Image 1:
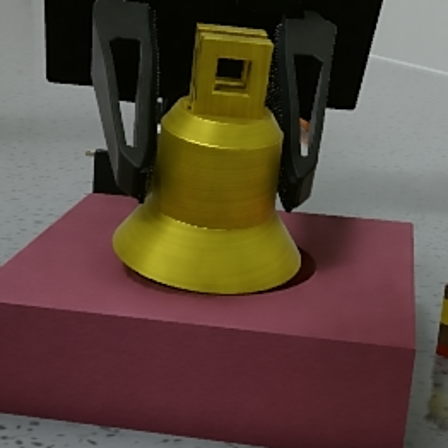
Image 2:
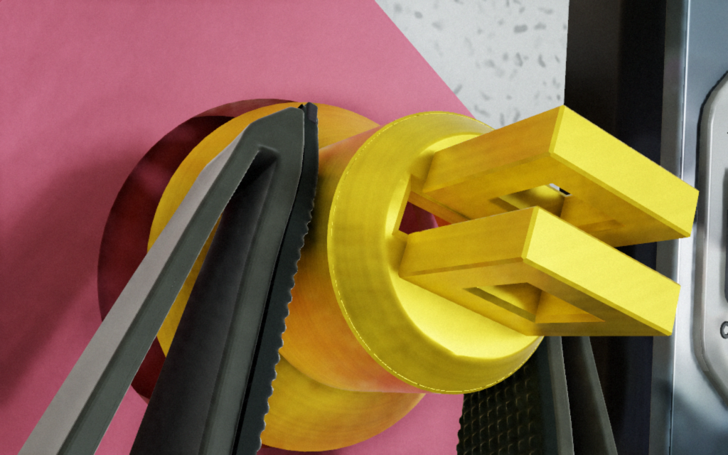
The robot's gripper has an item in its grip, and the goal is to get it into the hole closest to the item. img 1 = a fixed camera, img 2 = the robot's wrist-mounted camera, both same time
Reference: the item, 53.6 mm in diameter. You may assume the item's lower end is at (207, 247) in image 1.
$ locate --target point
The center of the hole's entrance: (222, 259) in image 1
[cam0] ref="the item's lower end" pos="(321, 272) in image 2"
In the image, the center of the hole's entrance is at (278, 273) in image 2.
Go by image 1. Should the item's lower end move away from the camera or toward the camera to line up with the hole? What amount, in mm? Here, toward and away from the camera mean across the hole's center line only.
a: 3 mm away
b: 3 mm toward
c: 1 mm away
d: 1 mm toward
a
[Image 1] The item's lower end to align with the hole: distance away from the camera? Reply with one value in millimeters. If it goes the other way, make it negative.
3
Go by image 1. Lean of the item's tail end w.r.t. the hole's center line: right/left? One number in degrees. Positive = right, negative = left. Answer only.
5
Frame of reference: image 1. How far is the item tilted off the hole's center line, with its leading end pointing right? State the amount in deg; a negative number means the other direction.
-5
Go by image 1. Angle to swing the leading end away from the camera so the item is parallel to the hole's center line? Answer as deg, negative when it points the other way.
-7
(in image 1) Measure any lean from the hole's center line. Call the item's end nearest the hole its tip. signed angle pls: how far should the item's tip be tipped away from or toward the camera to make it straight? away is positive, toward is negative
-7°
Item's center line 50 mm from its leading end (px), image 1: (229, 74)
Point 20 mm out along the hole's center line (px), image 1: (225, 192)
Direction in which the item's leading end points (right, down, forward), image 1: [-0.13, 0.87, 0.48]
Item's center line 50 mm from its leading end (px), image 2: (538, 235)
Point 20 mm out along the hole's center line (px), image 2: (337, 284)
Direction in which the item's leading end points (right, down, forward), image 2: [-0.48, 0.12, 0.87]
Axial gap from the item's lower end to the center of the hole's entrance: 5 mm
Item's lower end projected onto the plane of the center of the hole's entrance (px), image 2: (308, 270)
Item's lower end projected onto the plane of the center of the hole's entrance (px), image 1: (206, 262)
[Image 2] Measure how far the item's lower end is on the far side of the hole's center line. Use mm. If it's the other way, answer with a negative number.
5
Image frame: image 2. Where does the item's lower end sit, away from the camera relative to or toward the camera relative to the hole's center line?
Away
